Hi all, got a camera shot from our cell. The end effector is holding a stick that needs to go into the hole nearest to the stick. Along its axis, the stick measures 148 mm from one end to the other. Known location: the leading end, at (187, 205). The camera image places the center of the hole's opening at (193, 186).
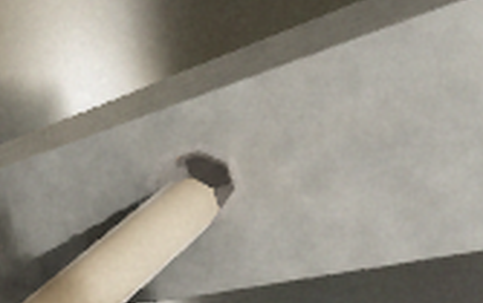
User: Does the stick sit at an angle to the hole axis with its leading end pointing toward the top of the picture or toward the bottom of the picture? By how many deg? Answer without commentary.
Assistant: up, 5°

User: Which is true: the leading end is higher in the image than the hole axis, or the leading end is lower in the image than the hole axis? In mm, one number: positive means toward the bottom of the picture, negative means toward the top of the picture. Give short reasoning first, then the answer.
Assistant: Leading end at (187, 205), hole at (193, 186)
Gap along the axis ≈ 1.8 mm
Pushed straight in, it lands at (190, 201)
Its miss has a component of 16.0 px toward the bottom of the picture
Scale that way ≈ 5.28 px/mm
Offset = 16.0 / 5.28 = 3.0 mm
Answer: 3.0

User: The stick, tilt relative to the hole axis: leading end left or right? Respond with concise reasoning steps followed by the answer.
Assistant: Leading end at (187, 205)
30 mm back along its center line: (102, 279)
If it were straight, that would be at (126, 276)
The difference has a component of 21.6 px left
At about 6.3 px/mm, that's 21.6 / 6.3 = 3.4 mm
Its back end leans asin(3.4 / 30) = 7° that way, so its leading end points right
Answer: right

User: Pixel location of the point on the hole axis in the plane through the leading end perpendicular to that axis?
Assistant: (190, 189)
